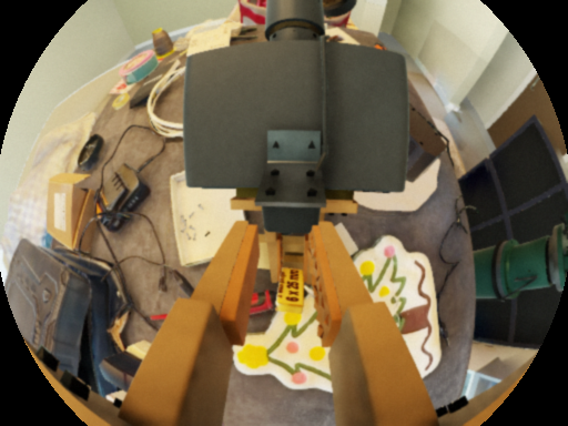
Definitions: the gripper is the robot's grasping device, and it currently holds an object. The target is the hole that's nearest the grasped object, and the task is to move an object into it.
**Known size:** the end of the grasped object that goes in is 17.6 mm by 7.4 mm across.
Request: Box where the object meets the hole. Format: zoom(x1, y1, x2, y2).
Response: zoom(220, 230, 340, 350)
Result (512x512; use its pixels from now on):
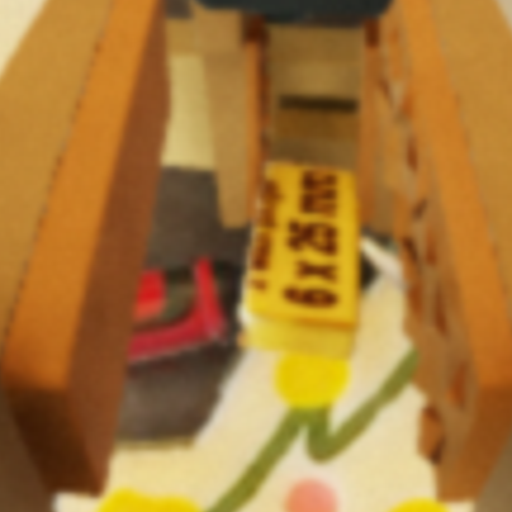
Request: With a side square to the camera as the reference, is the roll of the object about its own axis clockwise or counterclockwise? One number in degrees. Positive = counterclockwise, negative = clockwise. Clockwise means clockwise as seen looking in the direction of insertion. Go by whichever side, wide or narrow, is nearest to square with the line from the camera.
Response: -3.7
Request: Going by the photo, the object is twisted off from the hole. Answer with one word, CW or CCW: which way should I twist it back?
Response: CCW
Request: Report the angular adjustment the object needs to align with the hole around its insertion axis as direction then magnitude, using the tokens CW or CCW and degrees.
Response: CCW 5.5
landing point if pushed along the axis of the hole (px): x=311, y=170
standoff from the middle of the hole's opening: 3.1 mm
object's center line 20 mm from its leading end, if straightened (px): x=305, y=243
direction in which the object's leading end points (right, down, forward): [0.09, -0.29, 0.95]
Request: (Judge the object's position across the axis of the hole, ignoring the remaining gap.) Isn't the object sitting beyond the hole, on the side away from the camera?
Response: Yes
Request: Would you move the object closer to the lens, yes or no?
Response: Yes
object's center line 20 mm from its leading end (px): x=304, y=245
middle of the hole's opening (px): x=326, y=118
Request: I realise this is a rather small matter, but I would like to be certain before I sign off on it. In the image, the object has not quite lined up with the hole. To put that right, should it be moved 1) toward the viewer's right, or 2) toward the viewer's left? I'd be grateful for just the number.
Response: 1
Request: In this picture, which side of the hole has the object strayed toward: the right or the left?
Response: It has strayed toward the left.
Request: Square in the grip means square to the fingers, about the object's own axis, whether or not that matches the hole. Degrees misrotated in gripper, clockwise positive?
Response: +6.7°
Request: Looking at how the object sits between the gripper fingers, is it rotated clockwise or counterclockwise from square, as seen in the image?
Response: Clockwise
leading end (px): x=310, y=178
